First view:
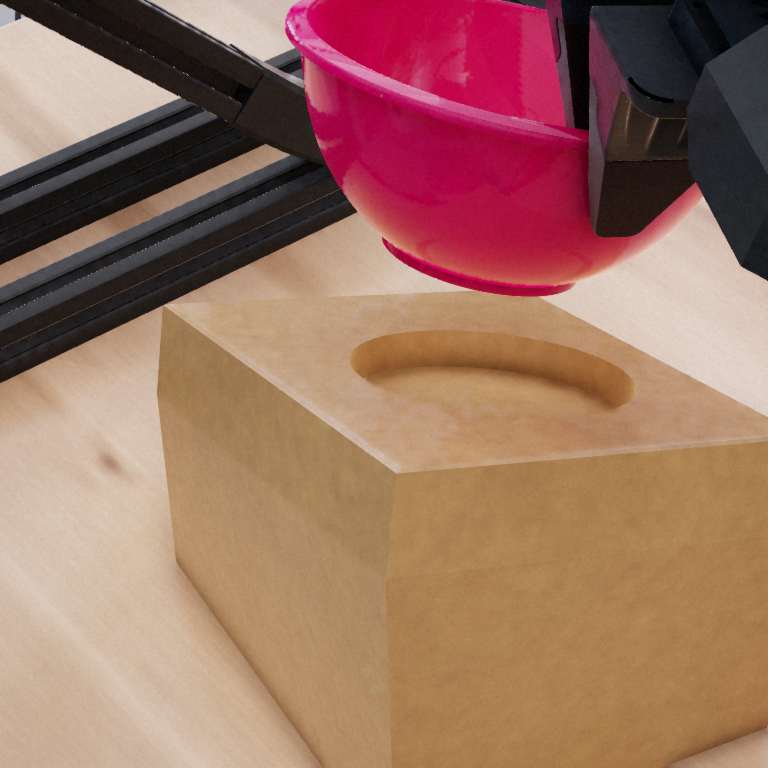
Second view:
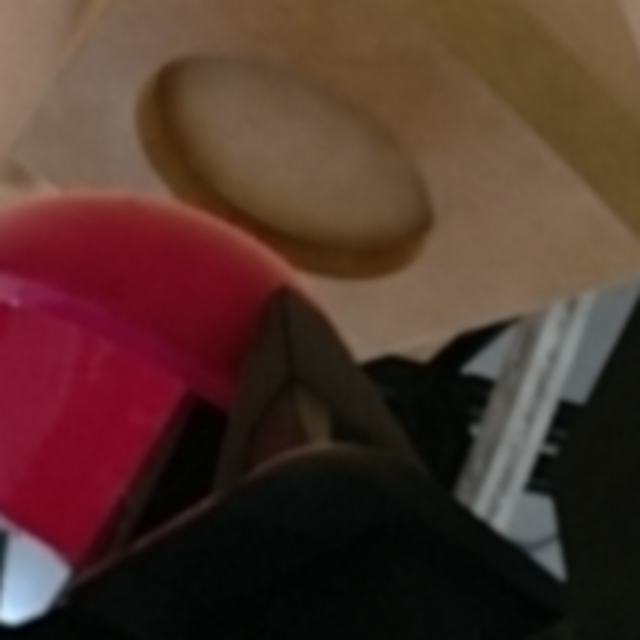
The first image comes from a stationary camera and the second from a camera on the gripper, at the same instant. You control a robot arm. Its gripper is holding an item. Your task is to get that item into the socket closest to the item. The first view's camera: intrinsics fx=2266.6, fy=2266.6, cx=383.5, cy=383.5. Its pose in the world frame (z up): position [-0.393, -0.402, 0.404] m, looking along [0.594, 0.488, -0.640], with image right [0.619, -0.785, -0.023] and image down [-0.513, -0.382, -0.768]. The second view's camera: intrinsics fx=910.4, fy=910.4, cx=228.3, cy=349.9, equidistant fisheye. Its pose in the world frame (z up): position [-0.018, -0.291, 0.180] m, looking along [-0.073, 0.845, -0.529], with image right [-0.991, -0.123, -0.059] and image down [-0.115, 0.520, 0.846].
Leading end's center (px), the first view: (480, 256)
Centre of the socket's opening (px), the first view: (492, 371)
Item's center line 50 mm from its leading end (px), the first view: (524, 65)
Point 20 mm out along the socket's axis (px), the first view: (501, 294)
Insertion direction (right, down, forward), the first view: [-0.09, 0.95, 0.30]
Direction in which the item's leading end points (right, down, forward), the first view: [-0.20, 0.90, 0.39]
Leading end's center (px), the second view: (206, 288)
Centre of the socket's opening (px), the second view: (277, 177)
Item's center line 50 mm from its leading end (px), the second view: (95, 478)
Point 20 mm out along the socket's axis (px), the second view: (237, 246)
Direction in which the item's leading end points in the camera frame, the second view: [0.41, -0.75, 0.52]
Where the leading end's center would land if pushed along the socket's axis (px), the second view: (260, 195)
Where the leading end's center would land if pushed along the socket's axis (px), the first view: (468, 360)
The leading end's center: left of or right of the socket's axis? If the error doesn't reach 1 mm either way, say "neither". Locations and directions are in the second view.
Left
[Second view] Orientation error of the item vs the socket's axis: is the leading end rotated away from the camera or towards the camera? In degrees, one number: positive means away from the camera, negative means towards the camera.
8.5
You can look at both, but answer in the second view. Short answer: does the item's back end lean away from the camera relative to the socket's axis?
No
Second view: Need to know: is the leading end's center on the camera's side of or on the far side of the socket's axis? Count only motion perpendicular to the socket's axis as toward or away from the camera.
Far side
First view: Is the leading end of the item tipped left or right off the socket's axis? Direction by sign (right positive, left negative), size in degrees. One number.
-6.5
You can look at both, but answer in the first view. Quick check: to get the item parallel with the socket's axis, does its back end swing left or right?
Left
